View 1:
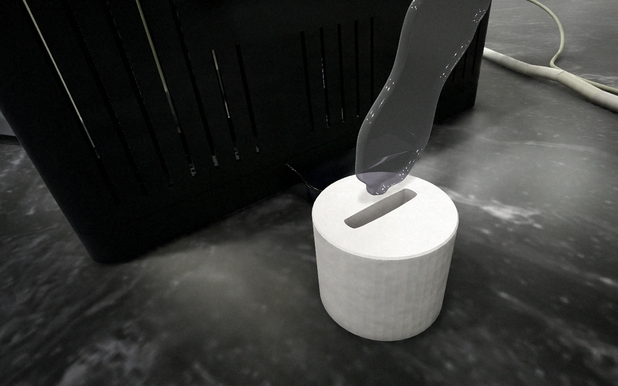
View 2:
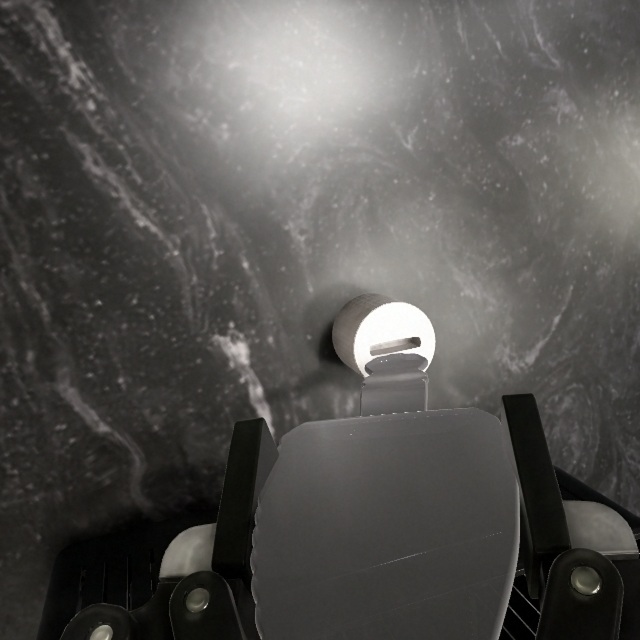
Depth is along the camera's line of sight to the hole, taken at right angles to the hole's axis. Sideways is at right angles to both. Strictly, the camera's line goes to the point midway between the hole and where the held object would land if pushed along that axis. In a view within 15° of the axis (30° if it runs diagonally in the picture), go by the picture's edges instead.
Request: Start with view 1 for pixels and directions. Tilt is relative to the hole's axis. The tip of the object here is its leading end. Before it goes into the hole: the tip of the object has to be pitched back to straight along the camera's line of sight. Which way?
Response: Away from the lens
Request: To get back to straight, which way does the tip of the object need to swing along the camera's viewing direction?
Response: Away from the camera
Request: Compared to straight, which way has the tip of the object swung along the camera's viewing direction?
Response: Toward the camera
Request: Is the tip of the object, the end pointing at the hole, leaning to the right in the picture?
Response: No
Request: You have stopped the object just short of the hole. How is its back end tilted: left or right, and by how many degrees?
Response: Right, 20°
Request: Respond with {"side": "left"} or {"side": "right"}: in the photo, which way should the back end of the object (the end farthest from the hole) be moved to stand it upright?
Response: {"side": "left"}
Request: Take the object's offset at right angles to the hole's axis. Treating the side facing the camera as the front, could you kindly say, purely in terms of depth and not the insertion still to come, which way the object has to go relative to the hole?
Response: Toward the front
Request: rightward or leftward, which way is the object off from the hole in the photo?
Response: leftward
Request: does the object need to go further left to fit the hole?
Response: no
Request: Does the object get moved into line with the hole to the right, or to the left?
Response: right
